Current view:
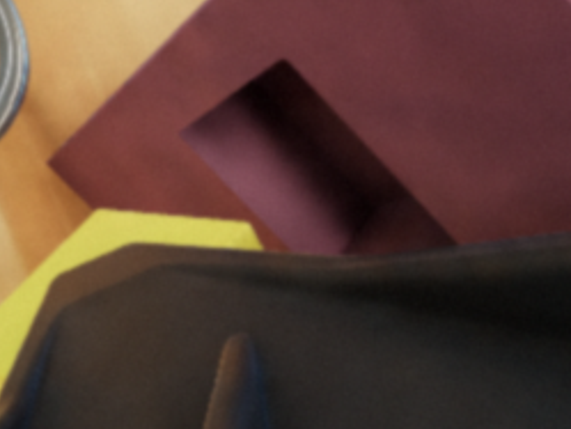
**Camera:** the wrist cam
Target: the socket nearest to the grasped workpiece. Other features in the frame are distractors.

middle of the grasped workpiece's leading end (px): (214, 296)
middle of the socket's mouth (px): (305, 185)
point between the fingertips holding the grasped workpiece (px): (156, 348)
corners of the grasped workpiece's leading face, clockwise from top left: (97, 206), (250, 220), (341, 392), (188, 352)
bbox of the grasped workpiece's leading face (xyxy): [97, 206, 341, 392]
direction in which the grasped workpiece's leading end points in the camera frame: [0.58, -0.61, 0.54]
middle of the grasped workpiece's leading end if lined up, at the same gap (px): (230, 280)
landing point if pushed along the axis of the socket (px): (286, 206)
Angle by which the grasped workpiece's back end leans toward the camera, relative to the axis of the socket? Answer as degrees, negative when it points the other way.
6
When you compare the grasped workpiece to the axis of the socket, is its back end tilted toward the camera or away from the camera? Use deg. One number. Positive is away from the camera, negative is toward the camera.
-6
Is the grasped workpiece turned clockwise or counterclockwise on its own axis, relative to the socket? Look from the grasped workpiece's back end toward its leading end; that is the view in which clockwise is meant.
clockwise
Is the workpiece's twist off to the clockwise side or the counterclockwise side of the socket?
clockwise
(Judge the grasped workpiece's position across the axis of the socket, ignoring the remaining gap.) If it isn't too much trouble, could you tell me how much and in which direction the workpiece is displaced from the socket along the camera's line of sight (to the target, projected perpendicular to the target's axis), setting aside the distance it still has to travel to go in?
7.8 mm away from the camera
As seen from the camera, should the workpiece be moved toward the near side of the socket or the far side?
near
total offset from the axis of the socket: 7.8 mm
